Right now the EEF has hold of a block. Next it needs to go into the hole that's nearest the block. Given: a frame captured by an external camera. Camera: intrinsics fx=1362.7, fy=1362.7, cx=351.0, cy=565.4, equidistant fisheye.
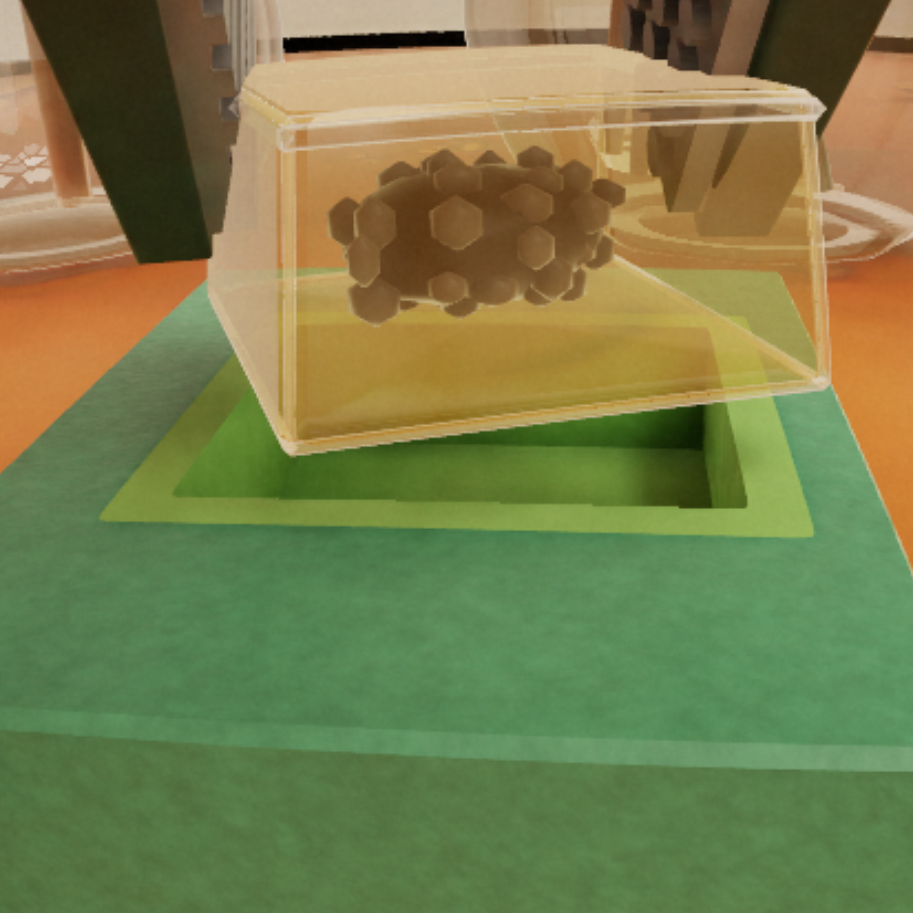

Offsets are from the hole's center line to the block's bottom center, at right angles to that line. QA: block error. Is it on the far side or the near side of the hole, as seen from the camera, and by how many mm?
Near side, 1.5 mm
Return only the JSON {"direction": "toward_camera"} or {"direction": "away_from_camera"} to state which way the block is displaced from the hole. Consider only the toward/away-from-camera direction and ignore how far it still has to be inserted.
{"direction": "toward_camera"}
